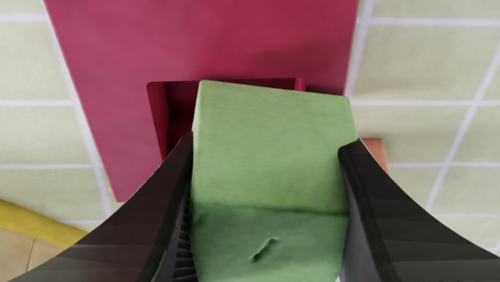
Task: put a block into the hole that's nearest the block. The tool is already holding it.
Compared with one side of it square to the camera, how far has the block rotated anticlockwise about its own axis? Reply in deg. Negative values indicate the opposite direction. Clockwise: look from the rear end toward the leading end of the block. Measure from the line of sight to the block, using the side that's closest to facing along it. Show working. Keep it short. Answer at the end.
Across its leading end, its midline runs from [191, 129] to [331, 145]
Square to the camera, that would run from [191, 139] to [333, 136]
So it's rolled about 11° clockwise
Answer: -11
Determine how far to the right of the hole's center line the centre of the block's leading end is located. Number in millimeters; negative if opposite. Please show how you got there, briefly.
Leading end at [262, 137], hole at [229, 128]
Gap along the axis ≈ 7.5 mm
Pushed straight in, it lands at [261, 114]
Its miss has a component of 33.0 px to the right
Scale that way ≈ 3.85 px/mm
Offset = 33.0 / 3.85 = 8.6 mm
Answer: 8.6
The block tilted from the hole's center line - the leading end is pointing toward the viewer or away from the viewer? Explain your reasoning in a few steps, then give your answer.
If it were straight, the block would be seen about 53° from end-on
It's seen about 48° from end-on
Its rear end leans 53 - 48 = 5° toward the viewer, so its leading end points away from the viewer
Answer: away
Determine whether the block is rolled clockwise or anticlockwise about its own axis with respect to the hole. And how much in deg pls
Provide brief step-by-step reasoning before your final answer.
Across its leading end, its midline runs from [191, 129] to [331, 145]
Matched to the hole, that would run from [191, 138] to [333, 137]
So it's rolled about 11° clockwise
Answer: clockwise, 11°
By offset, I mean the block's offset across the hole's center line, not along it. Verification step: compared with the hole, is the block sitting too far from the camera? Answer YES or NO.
NO
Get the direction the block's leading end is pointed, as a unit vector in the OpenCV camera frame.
[-0.02, -0.70, 0.71]
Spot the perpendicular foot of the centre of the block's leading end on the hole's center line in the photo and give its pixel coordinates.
[228, 151]
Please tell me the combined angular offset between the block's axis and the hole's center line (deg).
5°
